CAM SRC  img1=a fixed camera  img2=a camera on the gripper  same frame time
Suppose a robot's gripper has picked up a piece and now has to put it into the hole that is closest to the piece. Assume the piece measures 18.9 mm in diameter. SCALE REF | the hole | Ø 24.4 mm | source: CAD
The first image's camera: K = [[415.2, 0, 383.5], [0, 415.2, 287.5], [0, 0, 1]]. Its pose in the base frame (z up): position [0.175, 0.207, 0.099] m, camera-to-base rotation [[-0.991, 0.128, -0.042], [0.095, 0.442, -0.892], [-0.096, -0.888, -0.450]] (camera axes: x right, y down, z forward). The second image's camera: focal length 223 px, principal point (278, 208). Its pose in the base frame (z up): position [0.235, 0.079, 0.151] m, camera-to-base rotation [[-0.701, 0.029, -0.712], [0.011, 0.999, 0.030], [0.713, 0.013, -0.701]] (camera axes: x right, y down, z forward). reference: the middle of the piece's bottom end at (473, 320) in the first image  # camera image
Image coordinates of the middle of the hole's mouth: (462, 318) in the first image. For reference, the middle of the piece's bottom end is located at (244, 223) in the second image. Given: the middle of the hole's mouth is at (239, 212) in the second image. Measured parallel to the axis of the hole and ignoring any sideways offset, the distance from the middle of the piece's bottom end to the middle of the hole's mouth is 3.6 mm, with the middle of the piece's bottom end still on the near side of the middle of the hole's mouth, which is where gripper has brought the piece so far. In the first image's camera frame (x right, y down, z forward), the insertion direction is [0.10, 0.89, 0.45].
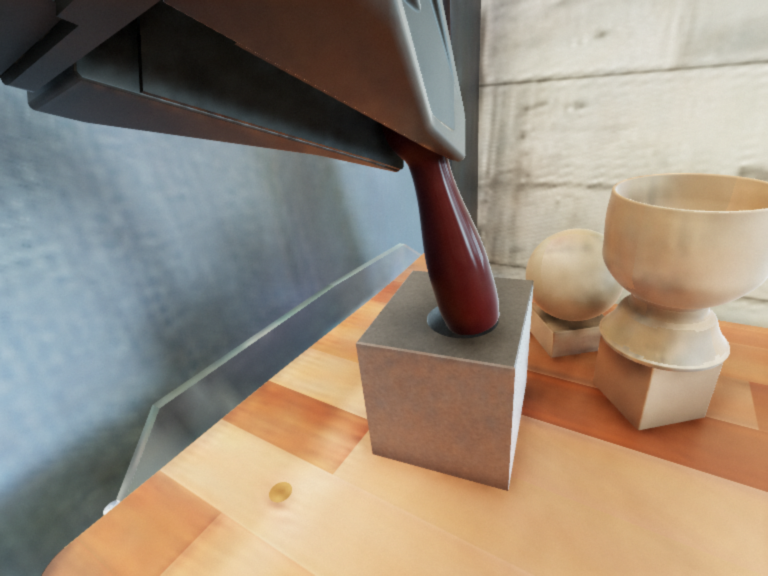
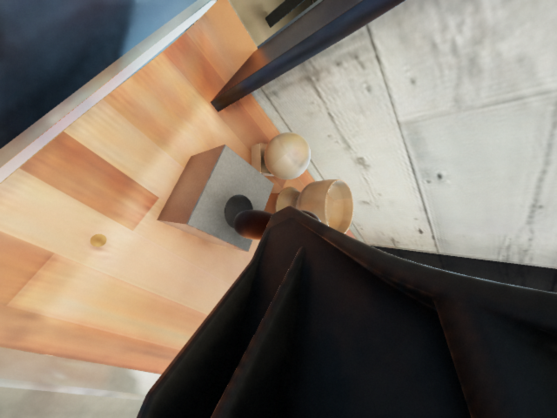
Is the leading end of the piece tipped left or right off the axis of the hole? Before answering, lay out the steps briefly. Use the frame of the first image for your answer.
Leading end at (473, 320)
50 mm back along its center line: (431, 172)
If it were straight, that would be at (473, 163)
The difference has a component of 42.3 px left
At about 3.72 px/mm, that's 42.3 / 3.72 = 11.4 mm
Its tail end leans asin(11.4 / 50) = 13° that way, so its leading end points right
Final answer: Right
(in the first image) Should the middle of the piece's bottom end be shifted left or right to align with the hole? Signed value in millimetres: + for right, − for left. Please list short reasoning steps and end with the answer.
Leading end at (473, 320), hole at (462, 318)
Gap along the axis ≈ 3.6 mm
Pushed straight in, it lands at (473, 330)
Its miss has a component of 10.8 px right
Scale that way ≈ 3.02 px/mm
Offset = 10.8 / 3.02 = 3.6 mm
Final answer: -3.6
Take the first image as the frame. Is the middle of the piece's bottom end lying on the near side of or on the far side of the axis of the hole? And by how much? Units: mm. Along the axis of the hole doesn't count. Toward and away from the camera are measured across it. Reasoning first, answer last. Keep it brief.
The first image: leading end at (473, 320), hole at (462, 318)
The second image: leading end at (244, 223), hole at (239, 212)
Let g be the gap along the axis, d the offset away from the first image's camera, and s the offset to the right in the first image
s ≈ 3.6 mm
In the first image it looks -0.7 mm out along the axis: 0.85 g + 0.52 d - 0.01 s = -0.7
In the second image it looks 7.8 mm across the axis (down is positive): -0.98 d + 0.2 s = 7.8
Solving: g = 3.6 mm, d = -7.2 mm
Final answer: 7.2 mm to the near side
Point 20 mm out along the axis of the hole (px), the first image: (461, 265)
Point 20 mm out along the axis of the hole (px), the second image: (258, 212)
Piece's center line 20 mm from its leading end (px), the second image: (257, 224)
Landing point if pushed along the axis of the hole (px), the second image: (241, 223)
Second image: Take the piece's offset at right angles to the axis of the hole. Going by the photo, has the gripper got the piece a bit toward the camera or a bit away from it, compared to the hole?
A bit away from the camera, 2.4 mm.
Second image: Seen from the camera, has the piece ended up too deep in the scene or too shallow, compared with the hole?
Too deep
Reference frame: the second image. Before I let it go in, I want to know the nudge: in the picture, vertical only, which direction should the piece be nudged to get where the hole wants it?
Up
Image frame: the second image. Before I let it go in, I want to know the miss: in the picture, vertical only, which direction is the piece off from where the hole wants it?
Down
